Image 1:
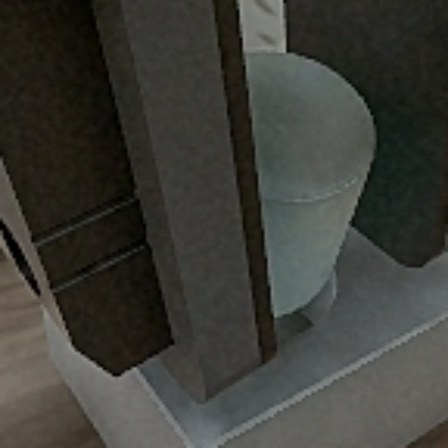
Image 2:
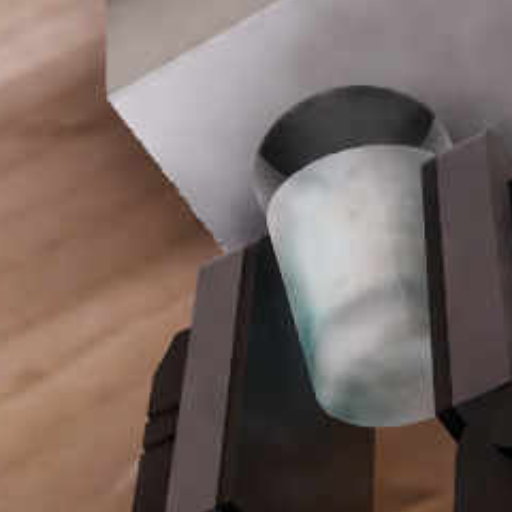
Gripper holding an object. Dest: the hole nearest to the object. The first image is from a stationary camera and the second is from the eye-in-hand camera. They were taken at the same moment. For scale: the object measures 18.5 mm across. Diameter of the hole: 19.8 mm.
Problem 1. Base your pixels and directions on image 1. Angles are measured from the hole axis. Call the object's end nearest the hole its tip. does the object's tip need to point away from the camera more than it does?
no
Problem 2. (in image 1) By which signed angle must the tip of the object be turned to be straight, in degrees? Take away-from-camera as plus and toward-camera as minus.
-20°
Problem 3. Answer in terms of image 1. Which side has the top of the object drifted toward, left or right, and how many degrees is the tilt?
Right, 7°
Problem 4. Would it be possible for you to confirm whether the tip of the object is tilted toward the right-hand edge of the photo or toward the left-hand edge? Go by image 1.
It is tilted toward the left-hand edge.
